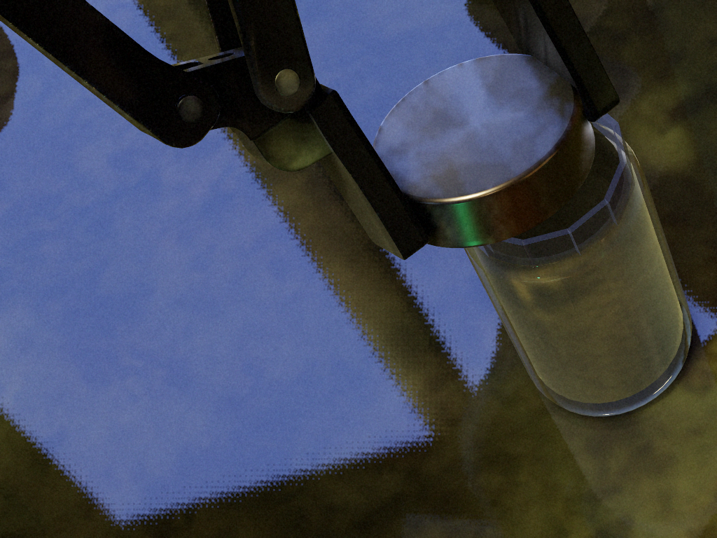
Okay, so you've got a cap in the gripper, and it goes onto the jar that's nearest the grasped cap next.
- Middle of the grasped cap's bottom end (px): x=490, y=169
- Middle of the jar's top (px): x=534, y=165
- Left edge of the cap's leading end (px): x=389, y=211
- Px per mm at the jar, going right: 4.8
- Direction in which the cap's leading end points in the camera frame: [0.34, 0.68, 0.65]
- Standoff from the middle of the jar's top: 7.1 mm
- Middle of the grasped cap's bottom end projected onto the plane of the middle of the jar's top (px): x=499, y=188
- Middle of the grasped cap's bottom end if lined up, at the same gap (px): x=526, y=146

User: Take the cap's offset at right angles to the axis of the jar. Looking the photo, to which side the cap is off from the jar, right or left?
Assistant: Left

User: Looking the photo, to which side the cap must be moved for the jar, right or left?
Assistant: Right

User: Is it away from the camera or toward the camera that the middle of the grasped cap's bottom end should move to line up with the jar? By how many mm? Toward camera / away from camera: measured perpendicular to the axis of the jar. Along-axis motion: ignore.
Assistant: Away, 1.6 mm

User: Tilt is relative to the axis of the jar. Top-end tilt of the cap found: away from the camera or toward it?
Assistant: The top end is tilted 13° away from the camera.

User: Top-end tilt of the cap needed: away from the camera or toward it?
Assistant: The top end needs tilting 13° toward the camera.
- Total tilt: 13°
